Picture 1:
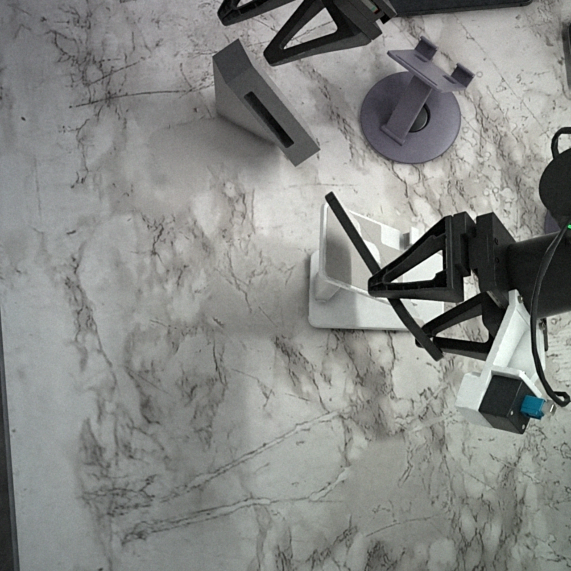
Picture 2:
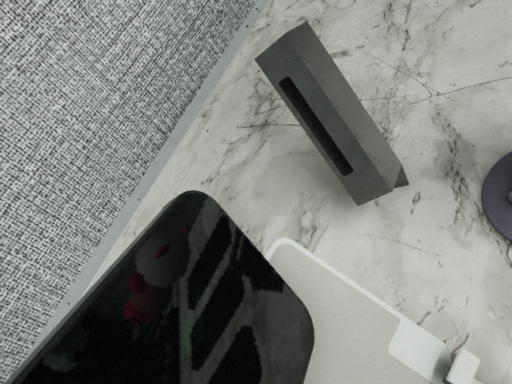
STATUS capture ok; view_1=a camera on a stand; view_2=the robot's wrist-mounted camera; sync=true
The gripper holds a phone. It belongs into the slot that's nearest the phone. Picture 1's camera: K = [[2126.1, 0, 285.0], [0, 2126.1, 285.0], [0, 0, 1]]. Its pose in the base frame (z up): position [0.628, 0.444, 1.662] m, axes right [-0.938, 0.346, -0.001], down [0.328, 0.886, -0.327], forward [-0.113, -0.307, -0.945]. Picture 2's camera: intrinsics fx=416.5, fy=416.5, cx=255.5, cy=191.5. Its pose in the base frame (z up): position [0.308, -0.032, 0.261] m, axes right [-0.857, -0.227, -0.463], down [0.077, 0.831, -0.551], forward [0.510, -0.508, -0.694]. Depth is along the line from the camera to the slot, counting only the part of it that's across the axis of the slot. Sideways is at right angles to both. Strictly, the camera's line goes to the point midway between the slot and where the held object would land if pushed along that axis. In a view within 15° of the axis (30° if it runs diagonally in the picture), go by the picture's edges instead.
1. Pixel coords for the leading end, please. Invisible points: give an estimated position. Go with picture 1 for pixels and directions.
(344,212)

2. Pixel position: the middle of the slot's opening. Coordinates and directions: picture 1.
(269,120)

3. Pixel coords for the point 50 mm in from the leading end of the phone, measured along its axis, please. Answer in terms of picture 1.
(370,255)

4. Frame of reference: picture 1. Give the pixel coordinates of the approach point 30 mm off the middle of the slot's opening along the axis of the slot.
(280,142)

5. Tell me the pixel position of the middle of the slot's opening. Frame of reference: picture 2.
(316,127)

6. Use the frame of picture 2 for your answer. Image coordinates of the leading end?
(255,256)

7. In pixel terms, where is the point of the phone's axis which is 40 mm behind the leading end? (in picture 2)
(207,350)

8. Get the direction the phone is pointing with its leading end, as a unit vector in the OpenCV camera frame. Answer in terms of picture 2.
[0.34, -0.53, 0.77]

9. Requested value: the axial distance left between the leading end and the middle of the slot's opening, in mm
130 mm

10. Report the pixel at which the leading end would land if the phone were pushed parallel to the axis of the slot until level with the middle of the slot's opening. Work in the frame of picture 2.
(346,122)

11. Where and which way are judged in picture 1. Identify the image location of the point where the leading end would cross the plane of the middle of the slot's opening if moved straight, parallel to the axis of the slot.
(291,112)

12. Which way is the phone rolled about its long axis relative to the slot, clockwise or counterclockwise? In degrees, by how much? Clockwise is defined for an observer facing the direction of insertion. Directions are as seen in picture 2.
clockwise, 1 degree

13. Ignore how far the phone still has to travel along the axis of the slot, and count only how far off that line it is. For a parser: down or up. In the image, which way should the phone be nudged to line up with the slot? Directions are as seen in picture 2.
down

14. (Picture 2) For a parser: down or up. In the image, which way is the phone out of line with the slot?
up

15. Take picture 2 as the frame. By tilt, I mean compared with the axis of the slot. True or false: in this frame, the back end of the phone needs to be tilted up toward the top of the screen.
True

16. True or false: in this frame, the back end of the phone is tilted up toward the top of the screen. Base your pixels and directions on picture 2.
False

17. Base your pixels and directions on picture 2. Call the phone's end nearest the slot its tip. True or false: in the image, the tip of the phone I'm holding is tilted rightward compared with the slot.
False

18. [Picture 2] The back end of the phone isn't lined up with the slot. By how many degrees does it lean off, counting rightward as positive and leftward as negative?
+5°
